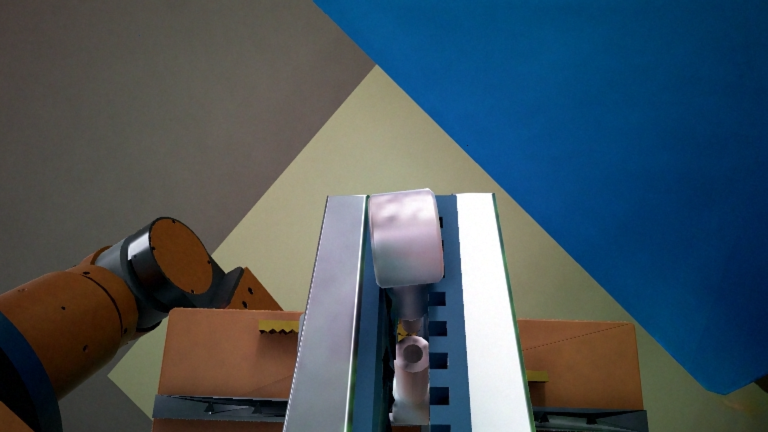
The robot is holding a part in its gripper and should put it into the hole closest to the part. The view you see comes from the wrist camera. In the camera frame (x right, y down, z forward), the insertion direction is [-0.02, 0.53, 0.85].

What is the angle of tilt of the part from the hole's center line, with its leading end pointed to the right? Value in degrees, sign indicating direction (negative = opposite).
+3
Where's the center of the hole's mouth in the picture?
[412, 354]
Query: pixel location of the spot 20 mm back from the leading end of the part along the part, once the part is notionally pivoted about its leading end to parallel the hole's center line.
[419, 269]
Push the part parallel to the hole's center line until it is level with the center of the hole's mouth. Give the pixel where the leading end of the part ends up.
[410, 331]
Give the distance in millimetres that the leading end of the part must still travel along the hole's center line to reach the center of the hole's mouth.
3 mm
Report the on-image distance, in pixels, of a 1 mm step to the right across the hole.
6.0
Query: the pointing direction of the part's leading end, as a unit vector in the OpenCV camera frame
[0.06, 0.41, 0.91]
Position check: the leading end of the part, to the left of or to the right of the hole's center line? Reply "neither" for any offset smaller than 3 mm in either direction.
neither
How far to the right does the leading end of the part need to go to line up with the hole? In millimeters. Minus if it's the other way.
+1
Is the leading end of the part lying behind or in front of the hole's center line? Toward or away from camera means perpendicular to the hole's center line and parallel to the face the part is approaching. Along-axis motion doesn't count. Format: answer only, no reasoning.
behind
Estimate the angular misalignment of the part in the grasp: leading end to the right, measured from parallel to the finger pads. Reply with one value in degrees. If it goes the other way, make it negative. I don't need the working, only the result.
0
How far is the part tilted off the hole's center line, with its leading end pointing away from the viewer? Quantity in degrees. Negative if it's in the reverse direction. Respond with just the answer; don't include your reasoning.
+8
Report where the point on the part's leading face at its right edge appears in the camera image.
[421, 326]
